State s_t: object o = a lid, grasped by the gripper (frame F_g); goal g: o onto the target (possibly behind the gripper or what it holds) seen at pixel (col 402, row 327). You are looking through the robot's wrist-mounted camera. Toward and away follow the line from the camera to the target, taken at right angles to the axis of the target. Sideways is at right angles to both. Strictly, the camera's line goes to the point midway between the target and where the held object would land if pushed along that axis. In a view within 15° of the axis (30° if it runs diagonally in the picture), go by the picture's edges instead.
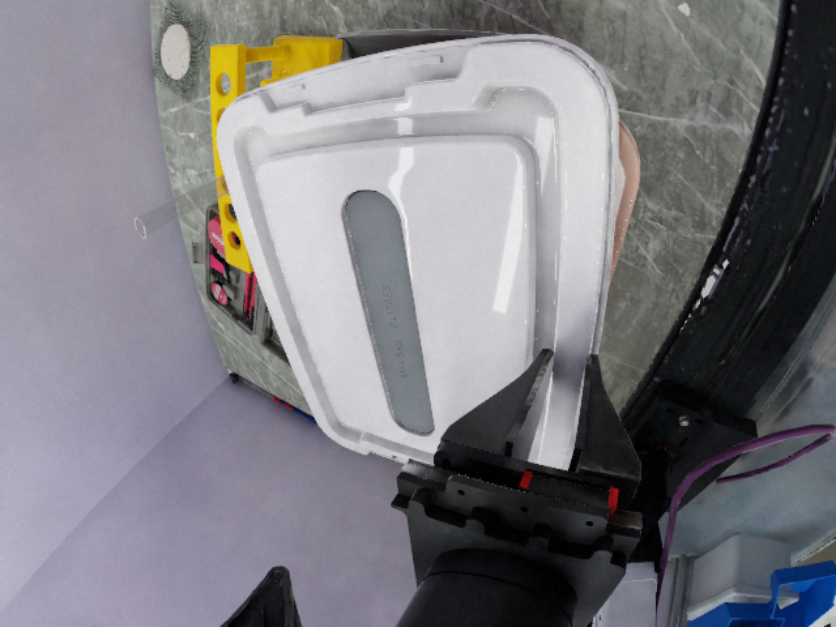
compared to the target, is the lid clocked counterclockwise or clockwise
counterclockwise
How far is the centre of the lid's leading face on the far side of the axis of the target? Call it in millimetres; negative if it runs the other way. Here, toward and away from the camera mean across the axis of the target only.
-11.5
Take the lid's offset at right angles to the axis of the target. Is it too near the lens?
Yes
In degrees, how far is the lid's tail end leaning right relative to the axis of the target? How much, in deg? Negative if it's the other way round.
0
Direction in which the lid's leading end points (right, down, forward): [0.44, -0.54, 0.72]
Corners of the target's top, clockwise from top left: (246, 82), (657, 119), (515, 496), (305, 406)
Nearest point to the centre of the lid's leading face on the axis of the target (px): (399, 330)
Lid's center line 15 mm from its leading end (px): (396, 336)
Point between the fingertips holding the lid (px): (568, 374)
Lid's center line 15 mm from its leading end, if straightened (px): (396, 336)
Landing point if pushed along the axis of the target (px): (411, 317)
